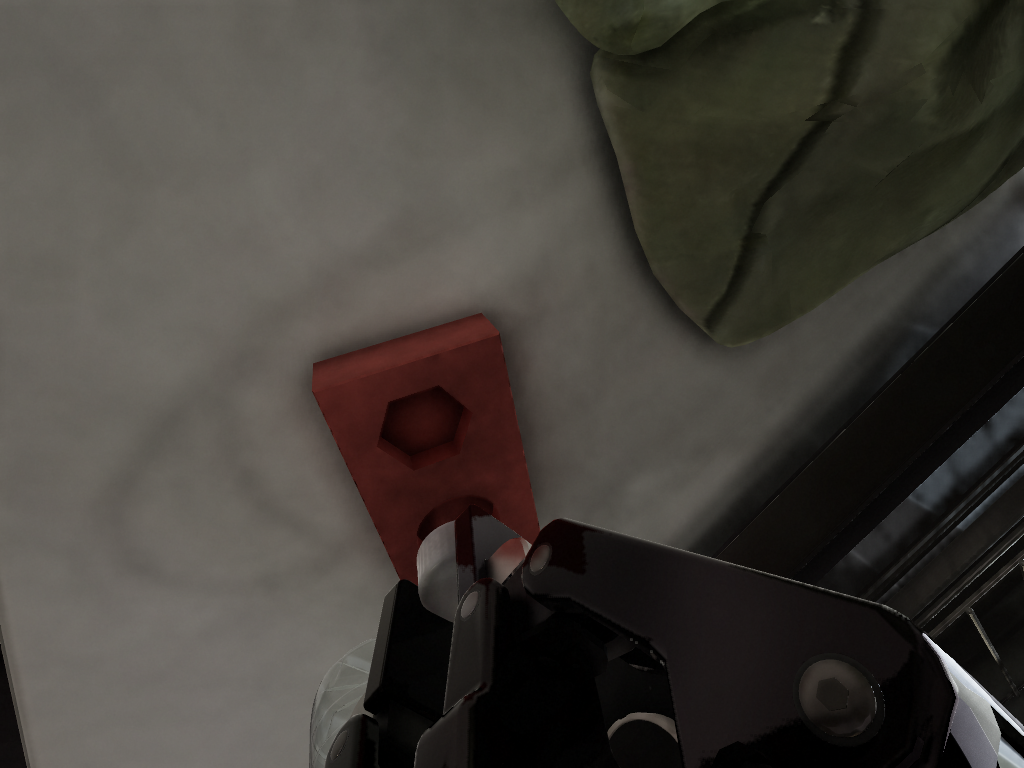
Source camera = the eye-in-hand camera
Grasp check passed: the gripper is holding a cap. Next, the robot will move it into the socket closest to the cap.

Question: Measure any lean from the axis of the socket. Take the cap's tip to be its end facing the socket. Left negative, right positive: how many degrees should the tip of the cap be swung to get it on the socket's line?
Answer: -7°
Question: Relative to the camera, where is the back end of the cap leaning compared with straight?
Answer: Toward the camera
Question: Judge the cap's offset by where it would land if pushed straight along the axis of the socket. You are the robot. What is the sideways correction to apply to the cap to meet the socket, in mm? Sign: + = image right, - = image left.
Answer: +2 mm
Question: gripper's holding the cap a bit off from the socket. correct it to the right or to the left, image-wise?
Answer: to the right
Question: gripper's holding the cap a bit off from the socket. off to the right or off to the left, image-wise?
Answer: to the left
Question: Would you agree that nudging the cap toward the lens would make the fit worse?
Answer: Yes
